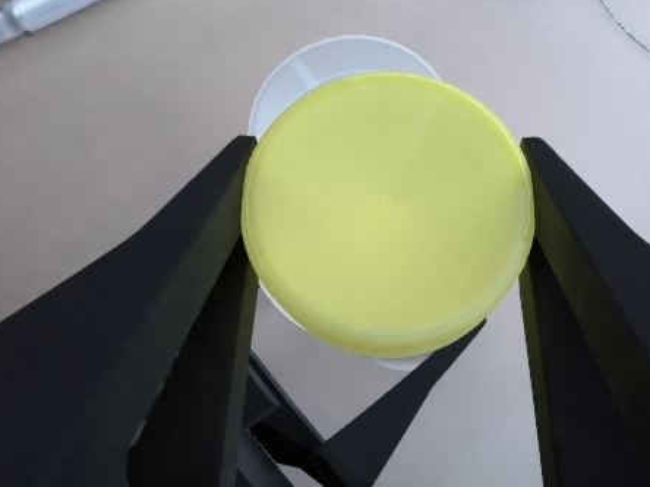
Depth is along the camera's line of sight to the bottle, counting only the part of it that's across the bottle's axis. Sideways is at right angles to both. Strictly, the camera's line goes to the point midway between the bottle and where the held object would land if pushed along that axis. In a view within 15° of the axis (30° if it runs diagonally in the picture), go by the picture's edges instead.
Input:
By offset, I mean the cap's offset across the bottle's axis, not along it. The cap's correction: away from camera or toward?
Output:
Away from the camera.
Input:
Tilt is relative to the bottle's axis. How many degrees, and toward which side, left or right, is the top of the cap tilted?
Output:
5 degrees, right
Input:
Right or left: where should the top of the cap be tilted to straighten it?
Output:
left
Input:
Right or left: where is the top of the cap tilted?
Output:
right
